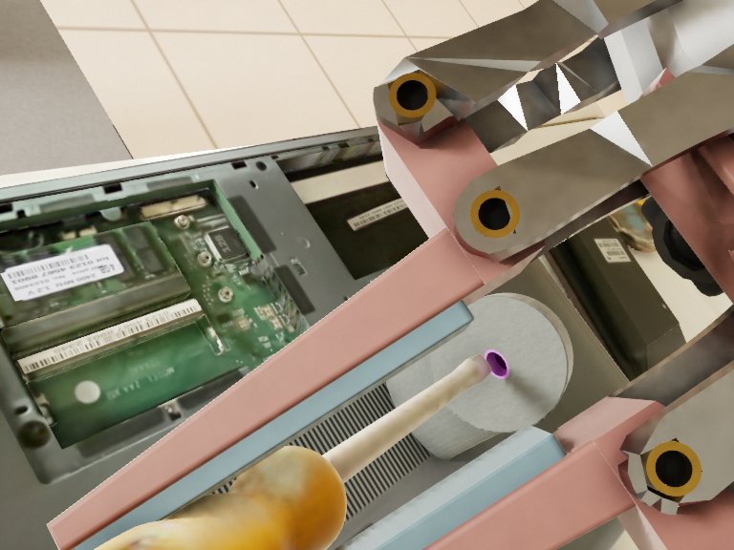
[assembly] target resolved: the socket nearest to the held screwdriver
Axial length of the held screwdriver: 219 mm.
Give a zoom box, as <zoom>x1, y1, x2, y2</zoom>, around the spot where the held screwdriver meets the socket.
<zoom>440, 320, 540, 420</zoom>
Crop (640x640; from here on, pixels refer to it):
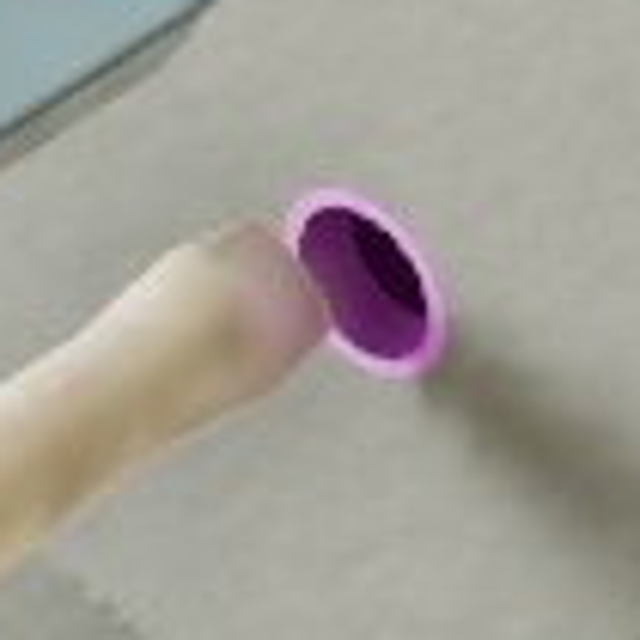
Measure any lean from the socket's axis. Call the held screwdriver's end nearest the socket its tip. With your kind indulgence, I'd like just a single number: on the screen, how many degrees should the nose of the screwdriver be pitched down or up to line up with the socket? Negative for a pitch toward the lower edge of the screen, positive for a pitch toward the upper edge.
-3°
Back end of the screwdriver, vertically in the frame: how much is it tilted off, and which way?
3°, down
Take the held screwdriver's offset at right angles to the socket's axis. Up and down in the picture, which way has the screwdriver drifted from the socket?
Up
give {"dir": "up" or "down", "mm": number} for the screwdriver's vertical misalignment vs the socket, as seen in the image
{"dir": "up", "mm": 1}
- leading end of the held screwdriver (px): x=290, y=274
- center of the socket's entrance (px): x=363, y=283
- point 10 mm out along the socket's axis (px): x=329, y=309
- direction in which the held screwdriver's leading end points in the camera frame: [0.40, -0.06, 0.91]
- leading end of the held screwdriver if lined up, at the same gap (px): x=350, y=293
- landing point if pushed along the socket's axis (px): x=304, y=264
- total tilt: 4 degrees
